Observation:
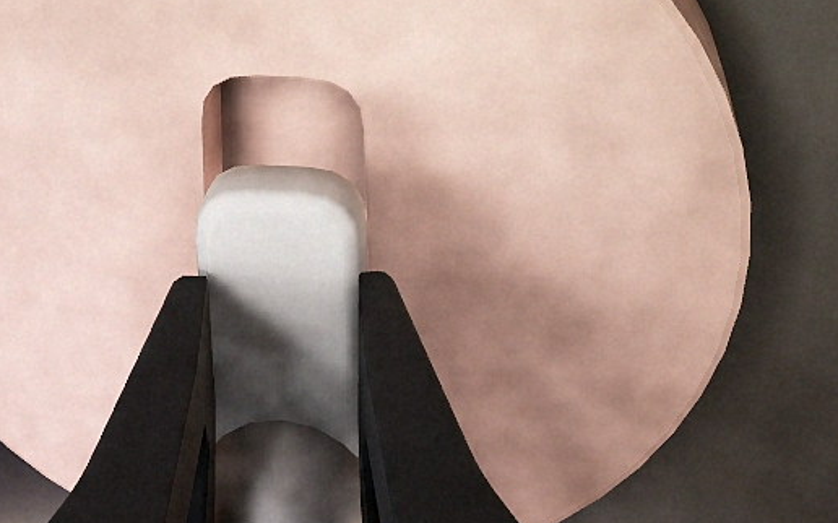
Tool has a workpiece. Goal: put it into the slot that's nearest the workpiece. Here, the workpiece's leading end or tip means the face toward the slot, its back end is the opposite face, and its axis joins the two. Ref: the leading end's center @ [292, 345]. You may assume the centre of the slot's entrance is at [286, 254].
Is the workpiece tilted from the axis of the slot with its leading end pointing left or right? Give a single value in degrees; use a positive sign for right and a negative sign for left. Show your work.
Leading end at [292, 345]
10 mm back along its center line: [277, 399]
If it were straight, that would be at [278, 402]
The difference has a component of 1.0 px left
At about 9.51 px/mm, that's 1.0 / 9.51 = 0.1 mm
Its back end leans asin(0.1 / 10) = 1° that way, so its leading end points right
Answer: 1
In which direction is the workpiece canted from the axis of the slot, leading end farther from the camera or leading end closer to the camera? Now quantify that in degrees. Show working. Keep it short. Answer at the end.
Leading end at [292, 345]
10 mm back along its center line: [277, 399]
If it were straight, that would be at [278, 402]
The difference has a component of 2.6 px closer to the camera
At about 7.29 px/mm, that's 2.6 / 7.29 = 0.4 mm
Its back end leans asin(0.4 / 10) = 2° that way, so its leading end points farther from the camera
Answer: 2° farther
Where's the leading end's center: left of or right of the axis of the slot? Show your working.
Leading end at [292, 345], slot at [286, 254]
Gap along the axis ≈ 20.0 mm
Pushed straight in, it lands at [316, 247]
Its miss has a component of 27.6 px right
Scale that way ≈ 8.08 px/mm
Offset = 27.6 / 8.08 = 3.4 mm
Answer: right
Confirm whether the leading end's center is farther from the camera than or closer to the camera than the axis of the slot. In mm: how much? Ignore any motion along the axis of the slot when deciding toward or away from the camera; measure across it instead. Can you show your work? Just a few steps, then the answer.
Leading end at [292, 345], slot at [286, 254]
Gap along the axis ≈ 20.0 mm
Pushed straight in, it lands at [316, 247]
Its miss has a component of 14.5 px closer to the camera
Scale that way ≈ 6.68 px/mm
Offset = 14.5 / 6.68 = 2.2 mm
Answer: 2.2 mm closer
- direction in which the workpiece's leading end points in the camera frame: [0.16, -0.50, 0.85]
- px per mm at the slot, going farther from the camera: 6.6
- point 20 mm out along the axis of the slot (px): [259, 351]
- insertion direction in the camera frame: [0.16, -0.53, 0.83]
